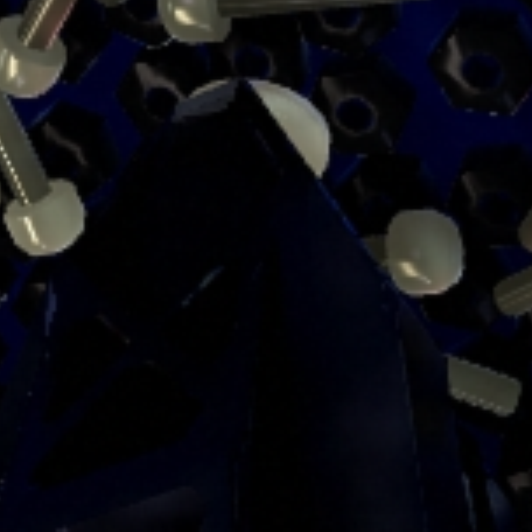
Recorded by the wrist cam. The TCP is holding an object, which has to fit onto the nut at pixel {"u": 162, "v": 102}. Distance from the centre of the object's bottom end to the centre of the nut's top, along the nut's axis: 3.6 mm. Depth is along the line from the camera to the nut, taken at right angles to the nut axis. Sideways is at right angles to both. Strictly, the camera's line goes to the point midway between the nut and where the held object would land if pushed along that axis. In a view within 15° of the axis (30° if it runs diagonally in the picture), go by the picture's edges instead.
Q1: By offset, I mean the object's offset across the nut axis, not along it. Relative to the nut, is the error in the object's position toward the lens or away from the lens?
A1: Toward the lens
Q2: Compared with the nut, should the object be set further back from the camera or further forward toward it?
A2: Further back
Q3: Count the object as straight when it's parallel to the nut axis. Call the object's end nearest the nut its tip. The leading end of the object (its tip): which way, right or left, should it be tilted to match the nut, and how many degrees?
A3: Right, 13°
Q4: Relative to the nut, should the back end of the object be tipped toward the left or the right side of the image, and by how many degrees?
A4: Toward the left side, 13 degrees
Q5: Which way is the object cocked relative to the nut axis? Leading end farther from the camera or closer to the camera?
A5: Closer
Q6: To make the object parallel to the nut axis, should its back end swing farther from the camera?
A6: No
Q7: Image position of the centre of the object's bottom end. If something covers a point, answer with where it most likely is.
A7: (253, 131)
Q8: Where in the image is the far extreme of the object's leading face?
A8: (223, 172)
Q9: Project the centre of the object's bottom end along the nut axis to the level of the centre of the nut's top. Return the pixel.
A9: (266, 106)
